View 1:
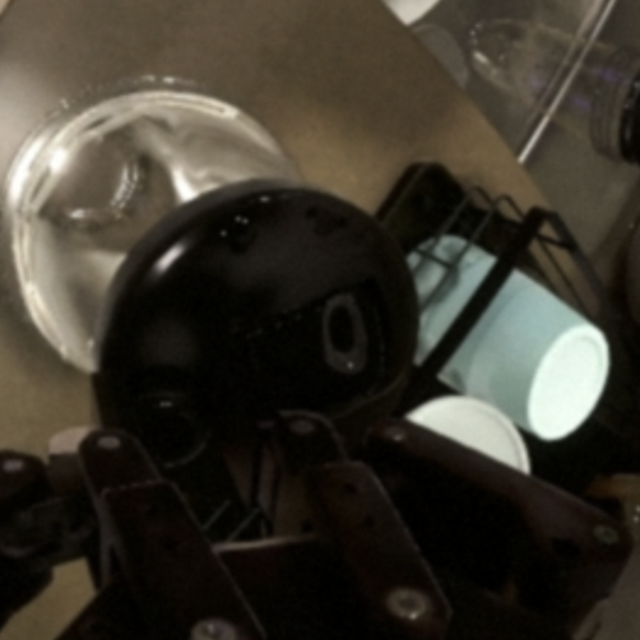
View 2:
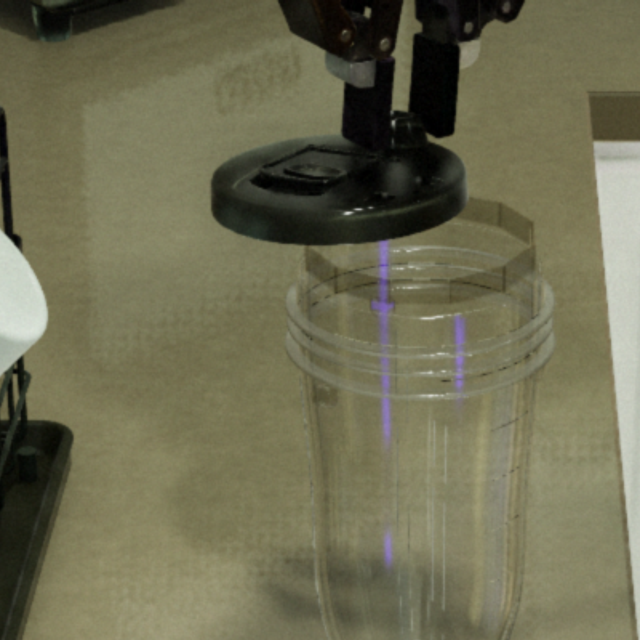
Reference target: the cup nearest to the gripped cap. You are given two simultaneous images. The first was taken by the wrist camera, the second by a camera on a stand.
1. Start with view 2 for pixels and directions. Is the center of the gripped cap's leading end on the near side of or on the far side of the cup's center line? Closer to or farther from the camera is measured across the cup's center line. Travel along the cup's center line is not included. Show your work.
View 2: leading end at x=339, y=203, cup at x=419, y=233
View 1: leading end at x=258, y=343, cup at x=182, y=260
Let g be the gap along the axis, d the offset away from view 2's camera, and s the offset to the right in view 2
s ≈ -30.3 mm
In view 2 it looks 11.6 mm out along the axis: 0.92 g + 0.38 d + 0.01 s = 11.6
In view 1 it looks 1.8 mm across the axis (down is positive): 0.99 d + 0.17 s = 1.8
Solving: g = 10.0 mm, d = 7.0 mm
=> Far side
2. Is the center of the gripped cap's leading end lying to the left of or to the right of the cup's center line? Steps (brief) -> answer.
Leading end at x=339, y=203, cup at x=419, y=233
Gap along the axis ≈ 9.9 mm
Pushed straight on, it lands at x=339, y=227
Its miss has a component of 79.9 px left
Scale that way ≈ 2.64 px/mm
Offset = 79.9 / 2.64 = 30.3 mm
=> Left
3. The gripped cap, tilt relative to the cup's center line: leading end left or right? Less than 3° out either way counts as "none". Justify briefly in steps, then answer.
Leading end at x=339, y=203
20 mm back along its center line: x=337, y=153
If it were straight, that would be at x=338, y=154
The difference has a component of 1.9 px left
At about 2.65 px/mm, that's 1.9 / 2.65 = 0.7 mm
Its back end leans asin(0.7 / 20) = 2° that way, so its leading end points right
=> none
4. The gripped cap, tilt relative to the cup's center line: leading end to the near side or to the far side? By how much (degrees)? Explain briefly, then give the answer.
If it were straight, the gripped cap would be seen about 68° from end-on
It's seen about 72° from end-on
Its back end leans 72 - 68 = 4° to the far side, so its leading end points to the near side
=> Near side, 4°
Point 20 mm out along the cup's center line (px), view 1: x=203, y=280
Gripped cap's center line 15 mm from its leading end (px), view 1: x=277, y=368
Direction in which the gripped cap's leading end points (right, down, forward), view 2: [0.06, 0.93, 0.37]
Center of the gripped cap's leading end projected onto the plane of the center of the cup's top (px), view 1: x=246, y=331
